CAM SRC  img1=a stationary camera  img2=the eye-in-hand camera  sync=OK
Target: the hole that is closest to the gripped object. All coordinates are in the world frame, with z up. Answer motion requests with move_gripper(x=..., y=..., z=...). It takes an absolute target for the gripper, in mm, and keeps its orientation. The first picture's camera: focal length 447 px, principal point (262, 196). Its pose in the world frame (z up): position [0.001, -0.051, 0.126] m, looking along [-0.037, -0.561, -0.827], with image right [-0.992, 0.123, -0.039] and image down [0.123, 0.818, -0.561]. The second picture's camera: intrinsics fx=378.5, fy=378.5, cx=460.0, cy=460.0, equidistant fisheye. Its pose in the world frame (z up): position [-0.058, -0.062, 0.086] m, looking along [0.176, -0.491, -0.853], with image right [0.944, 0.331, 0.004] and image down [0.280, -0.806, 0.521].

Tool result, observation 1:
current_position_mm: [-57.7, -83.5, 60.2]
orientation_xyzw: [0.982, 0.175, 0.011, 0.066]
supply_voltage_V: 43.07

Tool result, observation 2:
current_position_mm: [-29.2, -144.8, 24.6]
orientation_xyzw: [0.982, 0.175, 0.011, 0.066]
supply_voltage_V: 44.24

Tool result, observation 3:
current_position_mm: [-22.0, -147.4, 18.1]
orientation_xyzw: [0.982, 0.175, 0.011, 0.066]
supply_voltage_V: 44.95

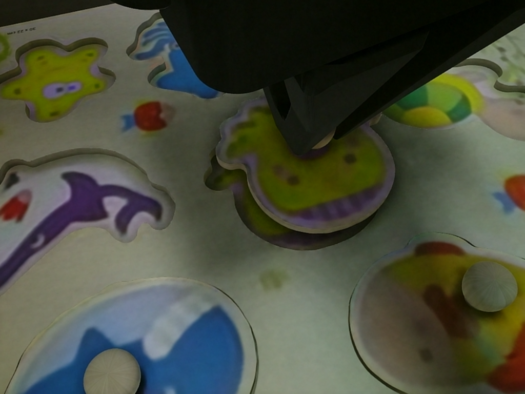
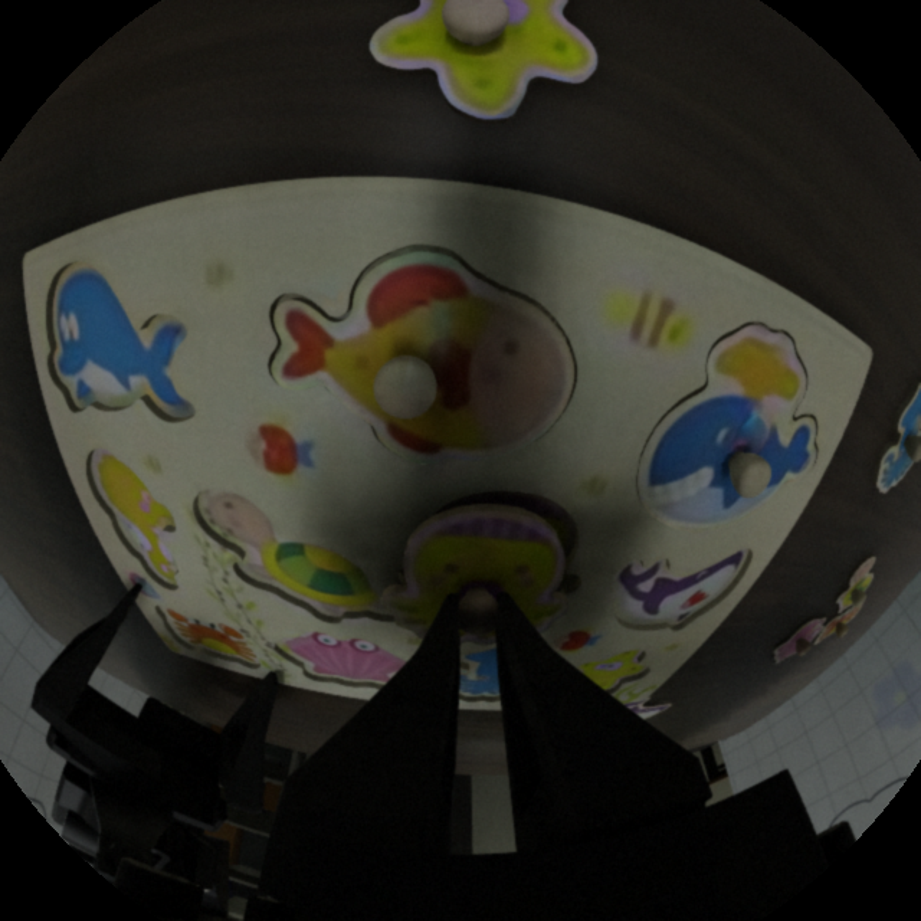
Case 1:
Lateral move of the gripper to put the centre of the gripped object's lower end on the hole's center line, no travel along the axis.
move_gripper(x=-17.3, y=-144.7, z=18.1)
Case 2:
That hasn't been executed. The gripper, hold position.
move_gripper(x=-22.0, y=-147.4, z=18.1)
